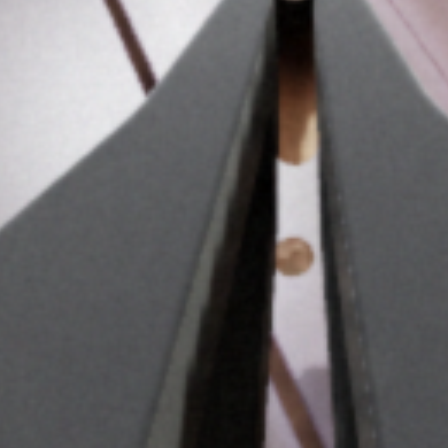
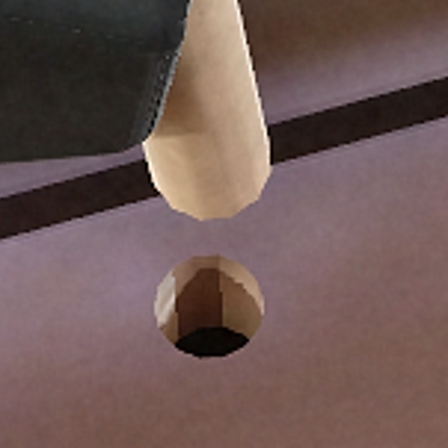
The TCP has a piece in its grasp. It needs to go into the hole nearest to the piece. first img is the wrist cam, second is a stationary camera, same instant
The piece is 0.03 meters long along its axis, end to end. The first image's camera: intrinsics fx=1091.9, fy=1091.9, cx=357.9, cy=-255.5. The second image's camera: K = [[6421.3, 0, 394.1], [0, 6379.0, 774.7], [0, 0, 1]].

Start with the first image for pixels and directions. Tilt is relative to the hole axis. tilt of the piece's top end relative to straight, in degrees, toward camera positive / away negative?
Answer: +4°

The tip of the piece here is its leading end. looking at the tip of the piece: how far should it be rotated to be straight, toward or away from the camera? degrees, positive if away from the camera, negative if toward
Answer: -4°
